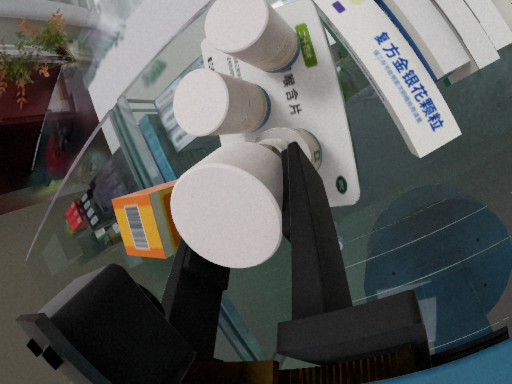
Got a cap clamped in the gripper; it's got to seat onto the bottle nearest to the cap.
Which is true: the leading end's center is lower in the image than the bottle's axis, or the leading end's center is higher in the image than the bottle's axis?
lower

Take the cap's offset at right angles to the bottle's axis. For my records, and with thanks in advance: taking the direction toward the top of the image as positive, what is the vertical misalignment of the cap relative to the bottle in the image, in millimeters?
-7 mm

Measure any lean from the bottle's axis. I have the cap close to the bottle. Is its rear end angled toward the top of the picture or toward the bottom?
Bottom

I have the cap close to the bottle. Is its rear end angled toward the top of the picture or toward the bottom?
Bottom

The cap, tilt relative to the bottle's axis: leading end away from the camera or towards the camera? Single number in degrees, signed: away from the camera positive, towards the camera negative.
3

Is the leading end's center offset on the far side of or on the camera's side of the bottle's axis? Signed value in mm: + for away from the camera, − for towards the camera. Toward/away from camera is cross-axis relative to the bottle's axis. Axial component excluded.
-3

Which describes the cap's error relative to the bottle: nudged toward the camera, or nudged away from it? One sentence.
It's nudged toward the camera.
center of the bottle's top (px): (264, 165)
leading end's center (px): (246, 189)
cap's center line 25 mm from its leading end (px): (223, 220)
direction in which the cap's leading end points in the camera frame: [0.27, -0.42, 0.87]
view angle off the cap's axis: 31°
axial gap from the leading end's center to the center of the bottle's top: 34 mm
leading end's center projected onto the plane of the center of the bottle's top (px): (274, 175)
